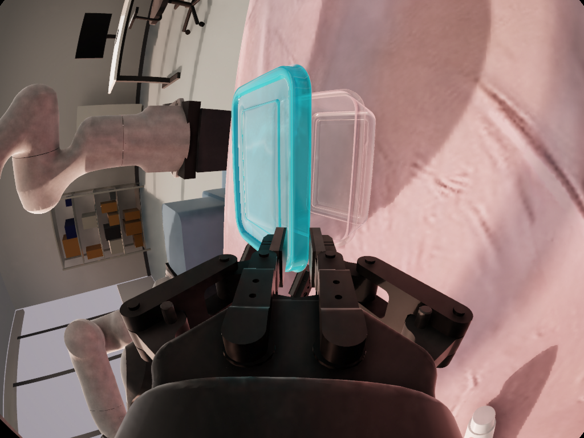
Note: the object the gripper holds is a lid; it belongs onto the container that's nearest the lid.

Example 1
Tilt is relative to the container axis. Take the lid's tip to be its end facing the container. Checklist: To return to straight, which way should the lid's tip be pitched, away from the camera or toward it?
The tip should be pitched 12.7° away from the camera.
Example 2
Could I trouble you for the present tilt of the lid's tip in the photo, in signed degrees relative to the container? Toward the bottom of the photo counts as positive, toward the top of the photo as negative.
-2.0°
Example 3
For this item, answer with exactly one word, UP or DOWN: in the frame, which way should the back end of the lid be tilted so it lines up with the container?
UP
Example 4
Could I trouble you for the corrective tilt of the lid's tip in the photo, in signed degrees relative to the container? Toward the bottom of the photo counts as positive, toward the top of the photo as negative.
+2.0°
